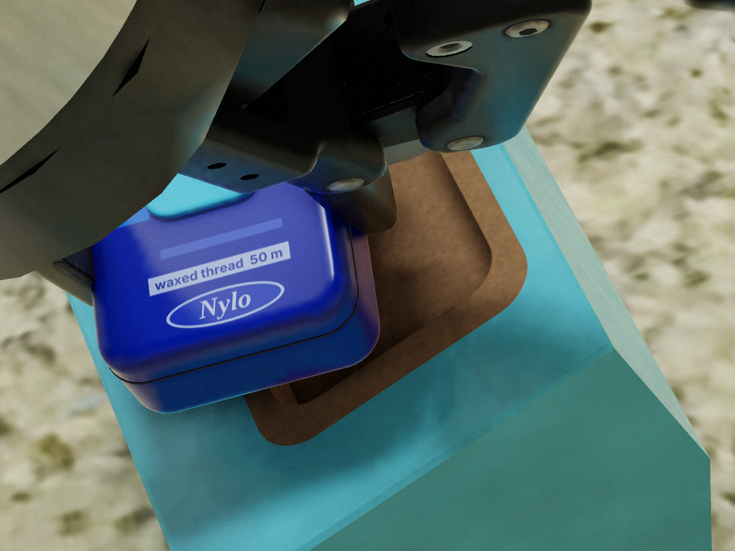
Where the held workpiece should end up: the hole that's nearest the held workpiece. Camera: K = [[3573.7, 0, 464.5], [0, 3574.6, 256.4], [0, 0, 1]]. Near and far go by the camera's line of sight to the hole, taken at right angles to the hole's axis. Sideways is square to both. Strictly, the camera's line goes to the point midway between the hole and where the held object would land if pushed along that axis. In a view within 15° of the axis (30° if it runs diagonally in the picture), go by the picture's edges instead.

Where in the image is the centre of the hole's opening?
[331, 218]
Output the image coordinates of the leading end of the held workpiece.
[243, 230]
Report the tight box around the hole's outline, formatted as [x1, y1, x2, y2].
[171, 29, 503, 419]
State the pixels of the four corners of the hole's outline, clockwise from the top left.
[171, 169], [375, 29], [503, 272], [283, 419]
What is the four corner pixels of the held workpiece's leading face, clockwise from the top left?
[107, 107], [340, 42], [388, 361], [142, 425]
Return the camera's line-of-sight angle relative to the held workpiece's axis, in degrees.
33
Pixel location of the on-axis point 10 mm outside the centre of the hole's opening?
[299, 185]
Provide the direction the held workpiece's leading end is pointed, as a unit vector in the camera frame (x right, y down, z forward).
[0.27, 0.44, 0.86]
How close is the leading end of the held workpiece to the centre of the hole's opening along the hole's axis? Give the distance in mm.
10.9 mm
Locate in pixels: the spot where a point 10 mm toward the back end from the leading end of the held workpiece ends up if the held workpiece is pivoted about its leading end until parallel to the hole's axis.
[210, 196]
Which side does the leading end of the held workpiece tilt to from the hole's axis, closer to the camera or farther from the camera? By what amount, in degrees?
12° farther
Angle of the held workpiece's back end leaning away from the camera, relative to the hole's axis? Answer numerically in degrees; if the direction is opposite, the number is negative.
-12
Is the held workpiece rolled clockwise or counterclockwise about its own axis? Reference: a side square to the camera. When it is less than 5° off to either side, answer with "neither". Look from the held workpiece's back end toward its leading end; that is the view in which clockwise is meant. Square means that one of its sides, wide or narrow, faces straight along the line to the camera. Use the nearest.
clockwise
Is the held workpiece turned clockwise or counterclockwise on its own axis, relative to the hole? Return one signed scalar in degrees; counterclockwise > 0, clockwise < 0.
-17
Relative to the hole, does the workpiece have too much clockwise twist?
Yes.
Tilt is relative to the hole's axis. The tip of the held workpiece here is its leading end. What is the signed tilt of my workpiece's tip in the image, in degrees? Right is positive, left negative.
-5°
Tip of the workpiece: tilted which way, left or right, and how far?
5° to the left
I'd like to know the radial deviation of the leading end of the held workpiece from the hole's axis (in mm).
10.8
